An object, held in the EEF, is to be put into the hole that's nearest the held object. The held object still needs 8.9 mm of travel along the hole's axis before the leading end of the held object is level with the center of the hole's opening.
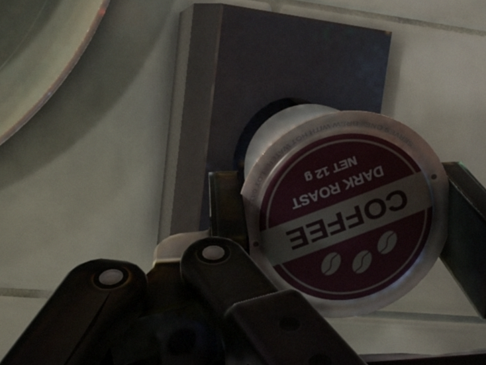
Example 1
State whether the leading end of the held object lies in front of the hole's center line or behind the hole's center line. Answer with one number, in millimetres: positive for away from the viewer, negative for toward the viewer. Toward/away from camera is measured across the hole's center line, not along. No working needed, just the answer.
0
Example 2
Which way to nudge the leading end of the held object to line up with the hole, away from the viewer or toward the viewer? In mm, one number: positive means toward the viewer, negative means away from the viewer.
0
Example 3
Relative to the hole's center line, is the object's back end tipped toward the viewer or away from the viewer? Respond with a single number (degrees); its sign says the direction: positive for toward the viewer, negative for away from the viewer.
25
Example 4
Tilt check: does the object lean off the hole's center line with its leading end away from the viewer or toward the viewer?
away
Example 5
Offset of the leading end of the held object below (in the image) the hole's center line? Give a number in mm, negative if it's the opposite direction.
-1
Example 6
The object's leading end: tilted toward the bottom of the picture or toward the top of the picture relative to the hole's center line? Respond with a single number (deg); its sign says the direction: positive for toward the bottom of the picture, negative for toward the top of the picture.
-12
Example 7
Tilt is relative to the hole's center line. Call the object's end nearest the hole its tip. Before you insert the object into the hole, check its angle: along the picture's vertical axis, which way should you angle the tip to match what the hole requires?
Down
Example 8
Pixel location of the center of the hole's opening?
(286, 162)
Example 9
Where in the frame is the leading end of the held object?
(306, 164)
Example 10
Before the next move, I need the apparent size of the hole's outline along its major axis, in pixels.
130 px
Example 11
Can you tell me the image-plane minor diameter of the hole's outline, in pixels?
100 px
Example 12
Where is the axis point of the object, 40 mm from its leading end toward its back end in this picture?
(340, 210)
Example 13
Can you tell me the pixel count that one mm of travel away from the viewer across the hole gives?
2.5
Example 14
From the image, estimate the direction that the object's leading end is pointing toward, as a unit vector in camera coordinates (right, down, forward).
[-0.10, -0.24, 0.97]
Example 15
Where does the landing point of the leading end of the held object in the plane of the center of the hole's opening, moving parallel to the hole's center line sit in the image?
(287, 159)
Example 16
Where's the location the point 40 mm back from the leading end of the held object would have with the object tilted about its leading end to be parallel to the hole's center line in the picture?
(409, 196)
